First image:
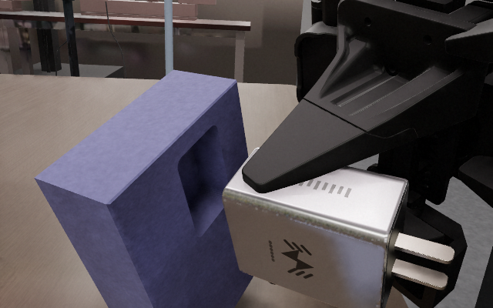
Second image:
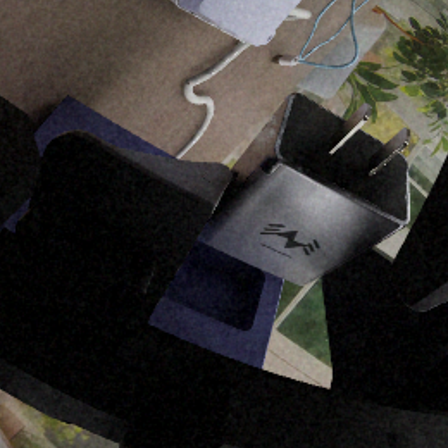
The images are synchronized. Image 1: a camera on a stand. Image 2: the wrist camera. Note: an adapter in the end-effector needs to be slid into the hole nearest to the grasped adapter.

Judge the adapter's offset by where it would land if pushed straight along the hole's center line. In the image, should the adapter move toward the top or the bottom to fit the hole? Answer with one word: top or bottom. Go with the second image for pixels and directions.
bottom

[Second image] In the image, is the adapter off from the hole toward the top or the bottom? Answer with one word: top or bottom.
top

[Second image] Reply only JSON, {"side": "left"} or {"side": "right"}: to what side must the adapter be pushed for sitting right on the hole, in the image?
{"side": "left"}

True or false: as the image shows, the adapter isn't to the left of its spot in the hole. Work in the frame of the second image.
True

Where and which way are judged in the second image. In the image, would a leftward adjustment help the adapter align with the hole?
Yes
